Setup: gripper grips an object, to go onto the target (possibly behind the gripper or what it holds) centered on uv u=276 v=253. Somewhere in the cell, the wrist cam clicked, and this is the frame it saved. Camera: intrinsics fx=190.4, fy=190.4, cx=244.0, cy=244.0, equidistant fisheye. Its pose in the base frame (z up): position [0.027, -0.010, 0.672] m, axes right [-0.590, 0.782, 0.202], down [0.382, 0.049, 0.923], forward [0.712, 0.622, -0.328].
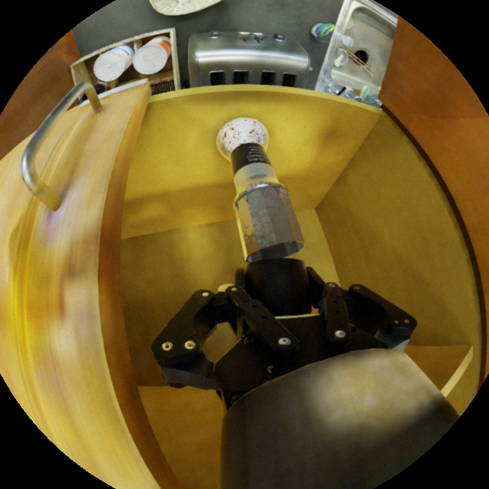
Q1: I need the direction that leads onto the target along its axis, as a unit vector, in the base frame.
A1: [0.00, 0.00, -1.00]
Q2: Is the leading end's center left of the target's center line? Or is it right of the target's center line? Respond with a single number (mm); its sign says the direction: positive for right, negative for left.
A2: -2.9
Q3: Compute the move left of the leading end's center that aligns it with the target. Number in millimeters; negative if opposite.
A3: -2.9
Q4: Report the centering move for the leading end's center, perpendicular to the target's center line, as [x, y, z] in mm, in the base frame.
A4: [-10.8, -8.2, 0.0]
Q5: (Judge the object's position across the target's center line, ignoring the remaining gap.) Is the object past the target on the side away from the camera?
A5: Yes
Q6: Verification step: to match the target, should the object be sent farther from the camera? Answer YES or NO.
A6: NO
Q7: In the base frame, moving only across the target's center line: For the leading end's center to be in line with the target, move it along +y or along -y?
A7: -y
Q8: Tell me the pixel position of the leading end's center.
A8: (275, 264)
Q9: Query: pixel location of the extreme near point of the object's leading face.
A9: (273, 258)
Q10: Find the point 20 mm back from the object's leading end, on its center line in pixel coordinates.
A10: (276, 287)
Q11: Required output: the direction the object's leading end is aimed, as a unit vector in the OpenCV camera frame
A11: [-0.01, -0.95, 0.30]
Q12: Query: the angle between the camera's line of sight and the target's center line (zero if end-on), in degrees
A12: 75.8
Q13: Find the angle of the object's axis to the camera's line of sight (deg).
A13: 79.0
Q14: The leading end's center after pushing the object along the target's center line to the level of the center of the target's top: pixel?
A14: (273, 258)
